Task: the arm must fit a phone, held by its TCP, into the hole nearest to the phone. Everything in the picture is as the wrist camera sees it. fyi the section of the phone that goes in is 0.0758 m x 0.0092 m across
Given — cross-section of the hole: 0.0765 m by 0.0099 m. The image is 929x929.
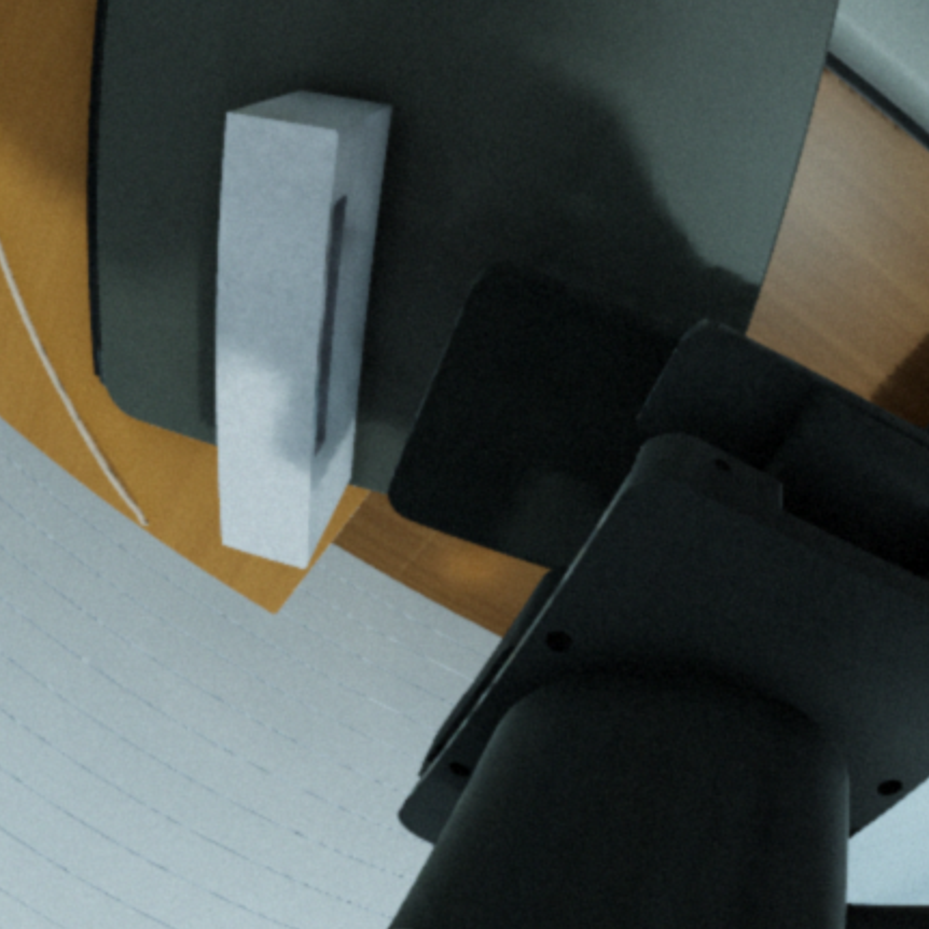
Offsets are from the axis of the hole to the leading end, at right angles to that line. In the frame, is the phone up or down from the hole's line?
It's down from the line in the frame.

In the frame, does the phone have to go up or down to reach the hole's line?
It has to go up in the frame.

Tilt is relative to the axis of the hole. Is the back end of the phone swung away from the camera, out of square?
Yes

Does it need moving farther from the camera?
Yes.

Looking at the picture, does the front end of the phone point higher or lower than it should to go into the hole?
higher

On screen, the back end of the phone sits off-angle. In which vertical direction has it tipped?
Down

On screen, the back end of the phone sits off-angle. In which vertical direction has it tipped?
Down
